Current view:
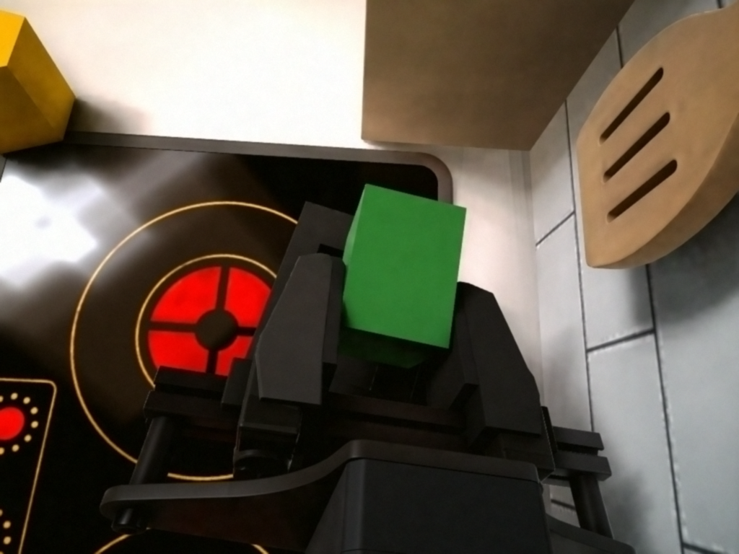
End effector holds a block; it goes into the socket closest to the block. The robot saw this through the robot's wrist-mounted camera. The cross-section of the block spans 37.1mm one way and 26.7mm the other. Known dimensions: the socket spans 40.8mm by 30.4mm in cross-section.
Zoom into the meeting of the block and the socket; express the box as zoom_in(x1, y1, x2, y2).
zoom_in(100, 140, 470, 510)
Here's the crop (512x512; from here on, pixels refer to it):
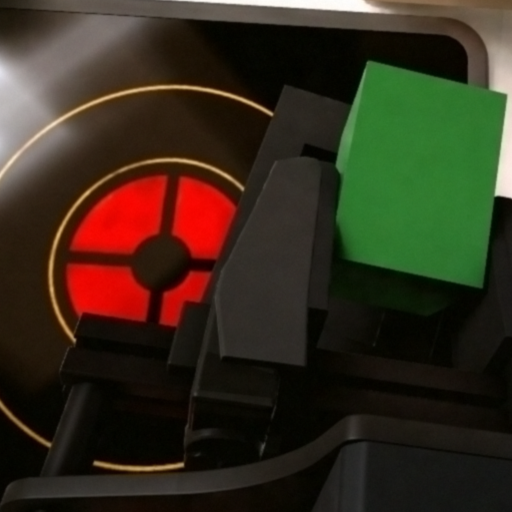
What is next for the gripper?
Tilt the block's back end 6° to the left, pivoting on its bottom. Roll it 7° clockwise, as seen from its back end. Shift the block 10.1 mm to the left and 2.8 mm toward the bottom of the picture. Then slide it straight in.
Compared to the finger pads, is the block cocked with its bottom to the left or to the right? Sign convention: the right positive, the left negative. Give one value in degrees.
+1
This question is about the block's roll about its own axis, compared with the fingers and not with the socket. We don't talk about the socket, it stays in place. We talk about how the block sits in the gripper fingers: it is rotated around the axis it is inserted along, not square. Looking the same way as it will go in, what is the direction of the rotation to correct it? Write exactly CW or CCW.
CCW
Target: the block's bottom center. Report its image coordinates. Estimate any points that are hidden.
[383, 224]
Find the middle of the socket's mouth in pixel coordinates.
[338, 240]
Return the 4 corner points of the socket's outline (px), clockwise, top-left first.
[304, 143], [425, 180], [374, 346], [245, 304]
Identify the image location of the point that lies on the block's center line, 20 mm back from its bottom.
[401, 199]
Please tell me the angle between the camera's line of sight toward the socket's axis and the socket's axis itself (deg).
13°
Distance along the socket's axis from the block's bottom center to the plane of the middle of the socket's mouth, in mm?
Can't tell exactly from nearly end-on: about 0 to 8 mm. A side view would help.
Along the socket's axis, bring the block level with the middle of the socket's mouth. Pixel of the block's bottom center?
[381, 229]
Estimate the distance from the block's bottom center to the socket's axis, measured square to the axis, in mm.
10.5 mm
